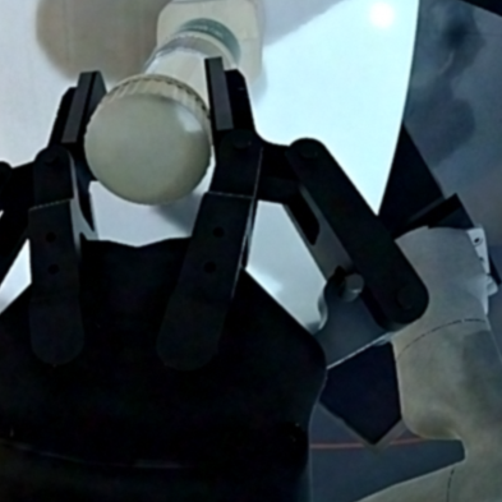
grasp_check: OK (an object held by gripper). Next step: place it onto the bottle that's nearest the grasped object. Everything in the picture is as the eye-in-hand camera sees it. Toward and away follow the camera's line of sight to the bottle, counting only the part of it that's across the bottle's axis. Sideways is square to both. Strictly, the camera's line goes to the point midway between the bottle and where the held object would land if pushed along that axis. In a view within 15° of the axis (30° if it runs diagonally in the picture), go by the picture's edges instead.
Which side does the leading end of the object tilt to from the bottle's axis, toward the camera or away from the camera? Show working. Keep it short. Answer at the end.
Leading end at [153, 129]
10 mm back along its center line: [150, 141]
If it were straight, that would be at [145, 143]
The difference has a component of 3.6 px toward the camera
At about 2.54 px/mm, that's 3.6 / 2.54 = 1.4 mm
Its rear end leans asin(1.4 / 10) = 8° that way, so its leading end points away from the camera
Answer: away
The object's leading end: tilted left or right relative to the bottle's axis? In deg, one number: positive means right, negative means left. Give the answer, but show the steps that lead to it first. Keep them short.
Leading end at [153, 129]
10 mm back along its center line: [150, 141]
If it were straight, that would be at [145, 143]
The difference has a component of 3.4 px right
At about 3.06 px/mm, that's 3.4 / 3.06 = 1.1 mm
Its rear end leans asin(1.1 / 10) = 6° that way, so its leading end points left
Answer: -6
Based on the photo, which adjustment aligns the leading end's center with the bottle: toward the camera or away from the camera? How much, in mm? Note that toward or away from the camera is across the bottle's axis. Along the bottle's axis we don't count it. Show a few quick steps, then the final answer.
Leading end at [153, 129], bottle at [182, 91]
Gap along the axis ≈ 32.0 mm
Pushed straight on, it lands at [174, 95]
Its miss has a component of 7.6 px away from the camera
Scale that way ≈ 2.17 px/mm
Offset = 7.6 / 2.17 = 3.5 mm
Answer: toward, 3.5 mm
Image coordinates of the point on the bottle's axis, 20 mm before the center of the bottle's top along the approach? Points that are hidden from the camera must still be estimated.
[171, 111]
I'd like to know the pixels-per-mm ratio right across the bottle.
2.4
